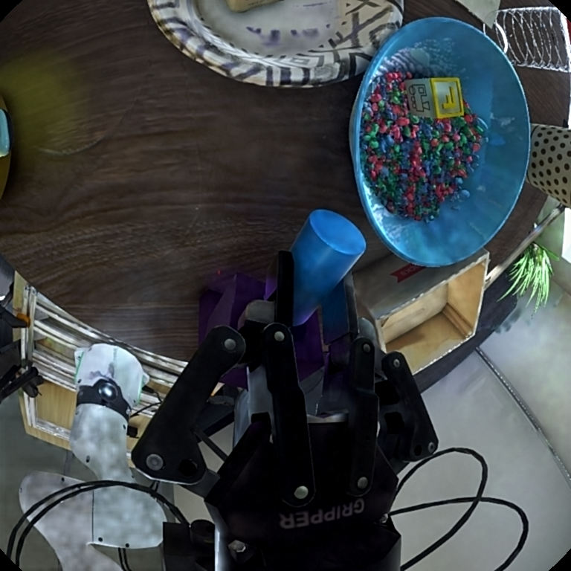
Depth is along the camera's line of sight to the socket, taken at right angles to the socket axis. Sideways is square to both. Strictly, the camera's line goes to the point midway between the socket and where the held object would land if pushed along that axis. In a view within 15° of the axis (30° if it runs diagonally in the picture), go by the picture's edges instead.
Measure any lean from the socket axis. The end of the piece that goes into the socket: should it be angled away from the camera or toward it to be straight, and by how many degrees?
Toward the camera, 9°
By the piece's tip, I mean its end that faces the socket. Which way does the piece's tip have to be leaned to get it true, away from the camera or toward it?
Toward
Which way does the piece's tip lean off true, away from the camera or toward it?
Away
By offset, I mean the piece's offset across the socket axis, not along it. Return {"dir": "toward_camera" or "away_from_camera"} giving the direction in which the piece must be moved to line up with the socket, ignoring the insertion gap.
{"dir": "toward_camera"}
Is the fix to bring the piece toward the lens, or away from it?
Toward the lens, 5 mm.
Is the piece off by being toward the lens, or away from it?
Away from the lens, 5 mm.
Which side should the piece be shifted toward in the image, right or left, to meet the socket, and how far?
Right, 4 mm
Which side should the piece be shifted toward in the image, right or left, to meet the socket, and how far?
Right, 4 mm
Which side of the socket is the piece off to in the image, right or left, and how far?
Left, 4 mm
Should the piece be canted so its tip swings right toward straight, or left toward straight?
Left
